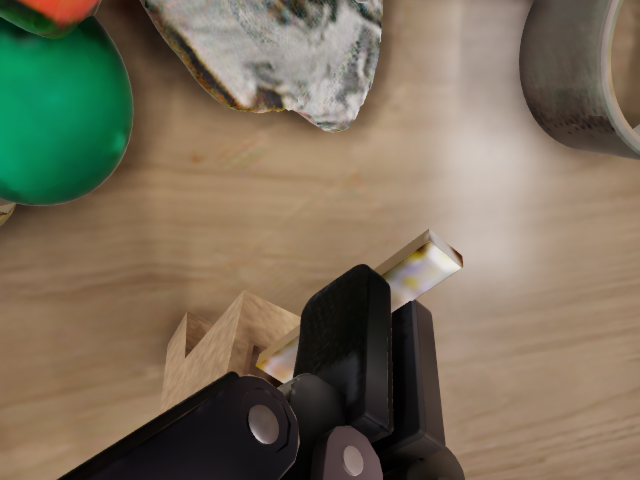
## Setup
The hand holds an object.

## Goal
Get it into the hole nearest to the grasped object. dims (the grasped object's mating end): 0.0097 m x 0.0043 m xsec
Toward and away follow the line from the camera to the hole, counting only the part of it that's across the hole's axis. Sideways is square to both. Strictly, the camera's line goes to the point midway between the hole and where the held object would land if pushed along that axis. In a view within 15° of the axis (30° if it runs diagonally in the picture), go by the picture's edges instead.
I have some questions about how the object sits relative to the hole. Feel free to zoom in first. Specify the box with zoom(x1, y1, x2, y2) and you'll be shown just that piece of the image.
zoom(200, 300, 360, 460)
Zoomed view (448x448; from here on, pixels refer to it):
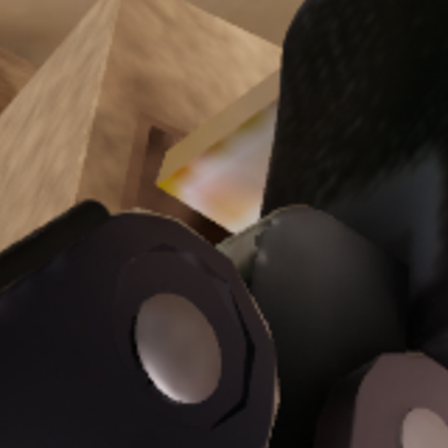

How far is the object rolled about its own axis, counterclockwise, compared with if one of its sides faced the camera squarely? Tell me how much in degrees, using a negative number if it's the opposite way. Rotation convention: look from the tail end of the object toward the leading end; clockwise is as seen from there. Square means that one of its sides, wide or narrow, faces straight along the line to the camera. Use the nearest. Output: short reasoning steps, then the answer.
Across its leading end, its midline runs from [160, 168] to [238, 225]
Square to the camera, that would run from [171, 154] to [228, 240]
So it's rolled about 28° counterclockwise
=> 28

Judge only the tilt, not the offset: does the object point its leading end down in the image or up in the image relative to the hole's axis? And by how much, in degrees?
6° up

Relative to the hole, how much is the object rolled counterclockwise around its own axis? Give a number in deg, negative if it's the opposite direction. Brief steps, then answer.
Across its leading end, its midline runs from [160, 168] to [238, 225]
Matched to the hole, that would run from [159, 174] to [239, 219]
So it's rolled about 9° clockwise
=> -9

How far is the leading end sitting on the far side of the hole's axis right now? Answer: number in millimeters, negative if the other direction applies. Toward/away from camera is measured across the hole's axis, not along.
-4.5

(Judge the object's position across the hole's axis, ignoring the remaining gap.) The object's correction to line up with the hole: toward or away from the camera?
Away

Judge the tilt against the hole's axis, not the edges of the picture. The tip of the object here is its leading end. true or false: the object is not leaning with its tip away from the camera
true

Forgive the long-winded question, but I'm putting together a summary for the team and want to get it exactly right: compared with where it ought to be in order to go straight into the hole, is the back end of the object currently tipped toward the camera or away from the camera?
Away

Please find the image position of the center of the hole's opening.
[212, 197]

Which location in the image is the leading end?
[199, 197]

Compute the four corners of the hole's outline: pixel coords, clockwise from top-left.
[150, 124], [284, 185], [275, 271], [134, 210]

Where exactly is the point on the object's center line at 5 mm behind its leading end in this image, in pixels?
[234, 172]

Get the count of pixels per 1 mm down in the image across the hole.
10.6

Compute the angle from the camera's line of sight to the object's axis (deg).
47

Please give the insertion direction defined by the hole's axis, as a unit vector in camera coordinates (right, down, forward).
[-0.56, 0.61, 0.56]

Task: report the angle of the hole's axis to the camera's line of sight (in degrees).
43

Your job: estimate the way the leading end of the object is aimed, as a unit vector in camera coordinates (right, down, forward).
[-0.65, 0.56, 0.51]

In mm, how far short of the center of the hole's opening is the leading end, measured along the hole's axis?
3.7 mm

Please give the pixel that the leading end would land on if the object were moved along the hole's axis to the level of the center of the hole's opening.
[179, 216]
